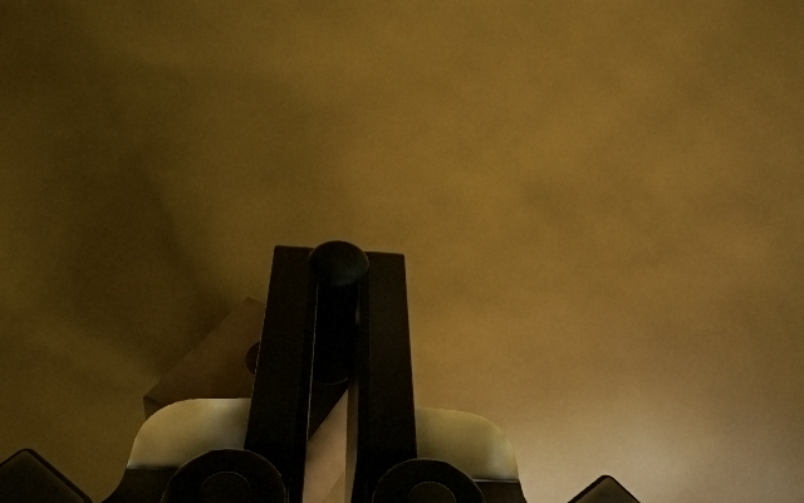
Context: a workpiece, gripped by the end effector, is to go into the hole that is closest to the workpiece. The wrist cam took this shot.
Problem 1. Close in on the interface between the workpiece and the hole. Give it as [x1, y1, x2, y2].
[170, 190, 450, 470]
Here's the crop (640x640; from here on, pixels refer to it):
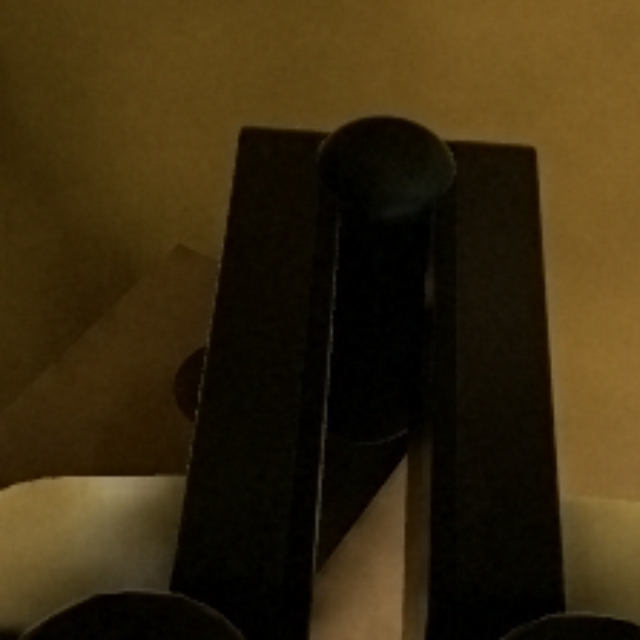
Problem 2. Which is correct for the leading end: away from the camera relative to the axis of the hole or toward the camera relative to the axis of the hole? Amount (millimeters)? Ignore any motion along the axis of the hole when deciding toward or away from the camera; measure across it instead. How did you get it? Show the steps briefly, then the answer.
Leading end at [363, 405], hole at [242, 386]
Gap along the axis ≈ 1.3 mm
Pushed straight in, it lands at [361, 417]
Its miss has a component of 26.7 px toward the camera
Scale that way ≈ 10.37 px/mm
Offset = 26.7 / 10.37 = 2.6 mm
Answer: 2.6 mm toward
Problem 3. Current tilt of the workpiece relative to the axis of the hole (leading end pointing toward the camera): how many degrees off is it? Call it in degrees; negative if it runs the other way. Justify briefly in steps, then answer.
Leading end at [363, 405]
20 mm back along its center line: [383, 203]
If it were straight, that would be at [383, 194]
The difference has a component of 9.0 px toward the camera
At about 10.24 px/mm, that's 9.0 / 10.24 = 0.9 mm
Its back end leans asin(0.9 / 20) = 3° that way, so its leading end points away from the camera
Answer: -3
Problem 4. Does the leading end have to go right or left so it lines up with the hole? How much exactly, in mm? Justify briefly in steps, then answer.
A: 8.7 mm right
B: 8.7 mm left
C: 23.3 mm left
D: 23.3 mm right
Leading end at [363, 405], hole at [242, 386]
Gap along the axis ≈ 1.3 mm
Pushed straight in, it lands at [361, 417]
Its miss has a component of 121.0 px right
Scale that way ≈ 13.93 px/mm
Offset = 121.0 / 13.93 = 8.7 mm
Answer: B
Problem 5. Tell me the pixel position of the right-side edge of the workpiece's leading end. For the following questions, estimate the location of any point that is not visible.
[425, 408]
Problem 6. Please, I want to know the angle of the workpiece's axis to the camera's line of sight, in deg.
40
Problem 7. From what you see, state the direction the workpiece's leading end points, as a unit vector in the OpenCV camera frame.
[-0.13, 0.75, 0.65]
